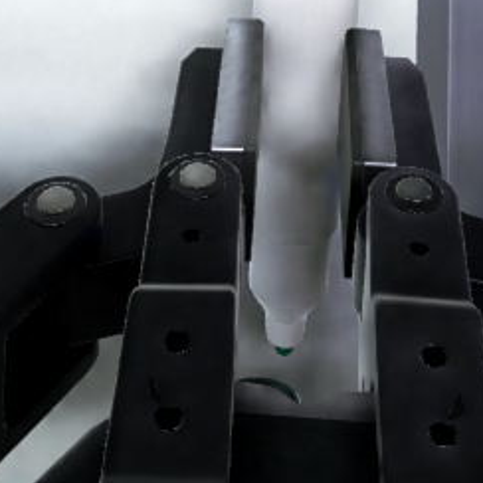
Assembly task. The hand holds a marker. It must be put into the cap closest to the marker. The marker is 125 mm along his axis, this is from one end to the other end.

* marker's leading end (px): (283, 353)
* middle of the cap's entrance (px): (257, 401)
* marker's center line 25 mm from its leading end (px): (290, 241)
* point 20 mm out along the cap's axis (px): (255, 303)
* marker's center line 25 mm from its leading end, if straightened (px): (281, 228)
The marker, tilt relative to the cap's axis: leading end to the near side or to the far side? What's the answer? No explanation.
far side
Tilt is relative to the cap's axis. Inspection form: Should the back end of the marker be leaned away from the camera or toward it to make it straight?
The back end should be leaned 11° away from the camera.
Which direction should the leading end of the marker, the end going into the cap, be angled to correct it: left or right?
right
